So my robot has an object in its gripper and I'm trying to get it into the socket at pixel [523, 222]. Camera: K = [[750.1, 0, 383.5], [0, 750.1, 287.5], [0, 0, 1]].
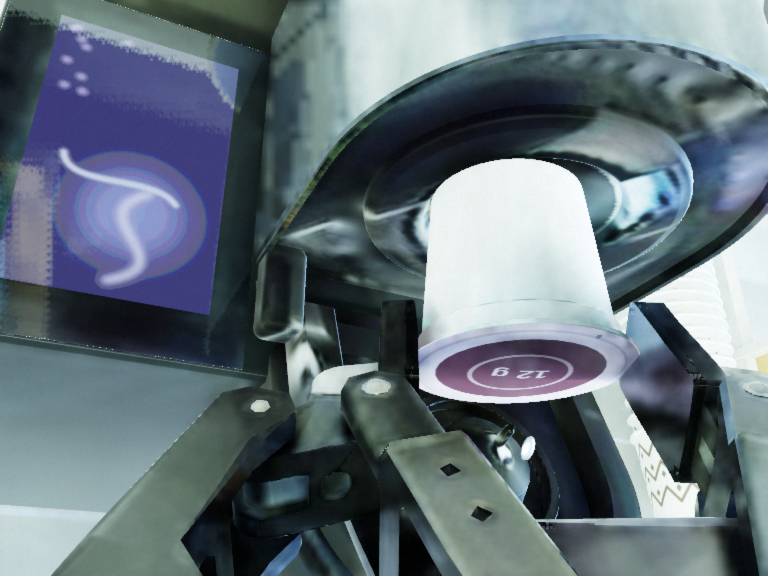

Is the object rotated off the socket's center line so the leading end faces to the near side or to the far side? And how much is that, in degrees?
1° to the near side

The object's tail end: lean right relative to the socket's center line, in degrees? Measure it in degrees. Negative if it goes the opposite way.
0

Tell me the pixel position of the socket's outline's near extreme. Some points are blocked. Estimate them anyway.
(518, 160)

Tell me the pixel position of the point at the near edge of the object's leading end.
(500, 156)

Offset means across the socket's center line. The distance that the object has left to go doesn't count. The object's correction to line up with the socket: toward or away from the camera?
Away

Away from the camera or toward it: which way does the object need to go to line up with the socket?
away

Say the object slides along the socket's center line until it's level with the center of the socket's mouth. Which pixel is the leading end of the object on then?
(504, 191)

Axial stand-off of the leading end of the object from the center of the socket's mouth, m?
0.003 m

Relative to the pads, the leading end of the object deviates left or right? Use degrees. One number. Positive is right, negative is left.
-1

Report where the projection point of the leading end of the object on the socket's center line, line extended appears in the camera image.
(524, 230)

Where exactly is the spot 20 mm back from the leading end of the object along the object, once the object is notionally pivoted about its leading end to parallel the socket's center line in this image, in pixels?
(512, 271)

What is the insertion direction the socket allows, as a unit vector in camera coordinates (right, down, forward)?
[0.00, -0.89, 0.45]
